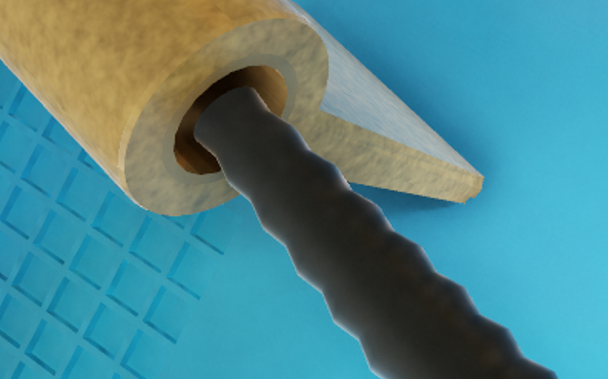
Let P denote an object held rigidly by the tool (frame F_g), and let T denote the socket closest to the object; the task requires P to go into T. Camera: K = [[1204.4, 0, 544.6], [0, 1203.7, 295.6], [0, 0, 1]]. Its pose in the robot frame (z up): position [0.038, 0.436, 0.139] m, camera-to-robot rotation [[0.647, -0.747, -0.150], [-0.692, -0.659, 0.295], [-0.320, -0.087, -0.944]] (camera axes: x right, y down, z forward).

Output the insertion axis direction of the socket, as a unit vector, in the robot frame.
[0.00, 1.00, 0.00]
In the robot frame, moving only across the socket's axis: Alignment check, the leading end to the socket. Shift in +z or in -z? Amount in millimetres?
-z, 3 mm
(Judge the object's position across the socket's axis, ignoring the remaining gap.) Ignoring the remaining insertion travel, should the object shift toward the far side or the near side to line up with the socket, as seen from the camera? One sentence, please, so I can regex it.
It should shift toward the far side.
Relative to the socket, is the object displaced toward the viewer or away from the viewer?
Toward the viewer
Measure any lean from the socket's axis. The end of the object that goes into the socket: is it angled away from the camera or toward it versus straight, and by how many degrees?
Toward the camera, 7°
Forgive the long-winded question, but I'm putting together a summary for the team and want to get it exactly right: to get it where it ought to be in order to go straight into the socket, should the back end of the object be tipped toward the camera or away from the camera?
Toward
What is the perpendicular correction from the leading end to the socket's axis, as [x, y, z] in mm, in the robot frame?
[-0.7, 0.0, -2.8]
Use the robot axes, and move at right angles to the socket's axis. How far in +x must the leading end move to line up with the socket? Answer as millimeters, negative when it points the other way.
-1
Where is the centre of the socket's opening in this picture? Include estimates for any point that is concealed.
(232, 121)
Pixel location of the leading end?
(226, 115)
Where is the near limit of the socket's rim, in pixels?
(202, 91)
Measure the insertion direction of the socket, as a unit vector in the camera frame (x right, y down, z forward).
[-0.69, -0.66, 0.30]
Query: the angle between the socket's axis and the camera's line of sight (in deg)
57°
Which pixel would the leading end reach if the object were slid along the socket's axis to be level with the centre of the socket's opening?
(217, 107)
